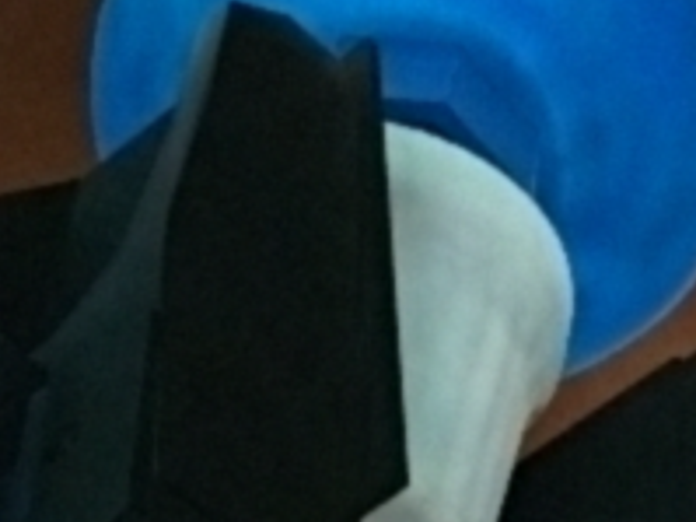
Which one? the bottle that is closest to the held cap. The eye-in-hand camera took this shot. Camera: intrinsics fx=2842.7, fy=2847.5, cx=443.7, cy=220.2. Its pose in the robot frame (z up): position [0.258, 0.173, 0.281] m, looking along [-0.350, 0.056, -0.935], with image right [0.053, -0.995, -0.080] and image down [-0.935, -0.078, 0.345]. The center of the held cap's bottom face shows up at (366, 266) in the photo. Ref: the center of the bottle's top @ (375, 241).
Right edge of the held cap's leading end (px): (570, 321)
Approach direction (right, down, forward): [0.08, -0.34, 0.94]
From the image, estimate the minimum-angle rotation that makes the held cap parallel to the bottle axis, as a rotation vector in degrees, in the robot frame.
[3, 24, 0]
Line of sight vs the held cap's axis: 46 degrees
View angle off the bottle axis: 21 degrees
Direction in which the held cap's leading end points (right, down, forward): [0.15, -0.69, 0.71]
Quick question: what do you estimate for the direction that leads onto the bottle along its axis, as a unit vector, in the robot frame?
[0.00, 0.00, -1.00]
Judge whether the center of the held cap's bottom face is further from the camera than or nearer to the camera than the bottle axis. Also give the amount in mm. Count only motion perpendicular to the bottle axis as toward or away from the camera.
0 mm
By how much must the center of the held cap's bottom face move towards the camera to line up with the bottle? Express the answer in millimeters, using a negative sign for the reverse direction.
0
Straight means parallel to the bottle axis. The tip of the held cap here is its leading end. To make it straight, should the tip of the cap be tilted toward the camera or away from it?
The tip should be tilted 24° away from the camera.
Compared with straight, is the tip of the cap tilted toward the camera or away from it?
The tip is tilted 24° toward the camera.
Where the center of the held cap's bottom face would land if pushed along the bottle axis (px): (375, 234)
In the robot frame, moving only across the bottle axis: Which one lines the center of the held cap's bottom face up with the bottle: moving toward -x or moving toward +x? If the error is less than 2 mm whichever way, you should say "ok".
ok
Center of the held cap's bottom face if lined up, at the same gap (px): (365, 274)
